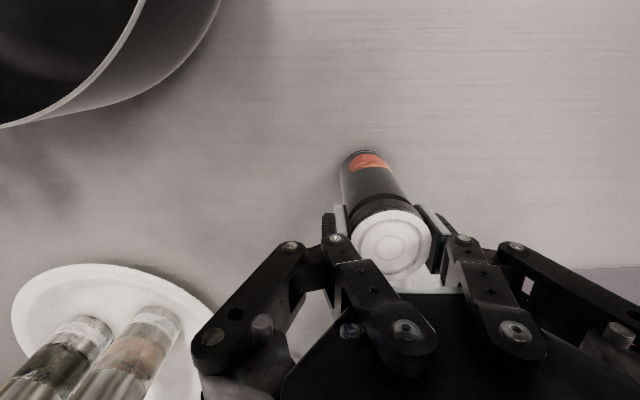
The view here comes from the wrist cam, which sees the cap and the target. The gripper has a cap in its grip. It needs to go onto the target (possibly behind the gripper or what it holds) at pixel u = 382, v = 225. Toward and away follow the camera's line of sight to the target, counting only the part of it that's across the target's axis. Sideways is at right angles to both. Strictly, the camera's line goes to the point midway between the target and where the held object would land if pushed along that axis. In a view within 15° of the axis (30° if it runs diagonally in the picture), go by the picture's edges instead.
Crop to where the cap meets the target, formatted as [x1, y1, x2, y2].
[310, 130, 460, 280]
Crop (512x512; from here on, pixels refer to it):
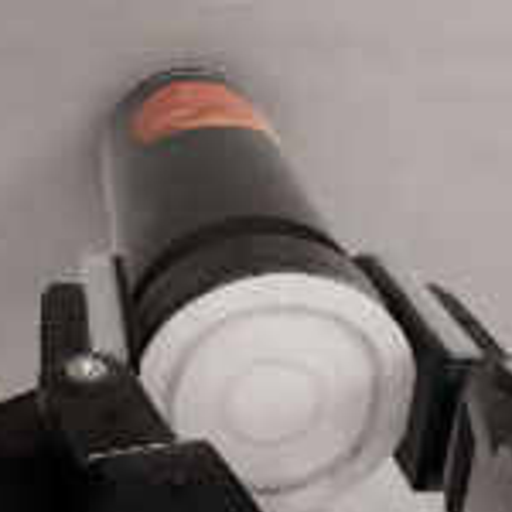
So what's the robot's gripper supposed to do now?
Shift the cap 3.6 mm away from the camera. Then guide it straight on.
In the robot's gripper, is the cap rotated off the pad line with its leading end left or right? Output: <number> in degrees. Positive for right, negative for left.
0
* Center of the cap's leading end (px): (253, 355)
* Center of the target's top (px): (246, 327)
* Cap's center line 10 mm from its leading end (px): (267, 392)
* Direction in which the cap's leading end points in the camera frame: [0.00, -0.43, 0.91]
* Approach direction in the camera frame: [0.01, -0.43, 0.91]
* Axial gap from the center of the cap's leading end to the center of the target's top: 13.9 mm
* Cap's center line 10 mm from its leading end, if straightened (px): (266, 392)
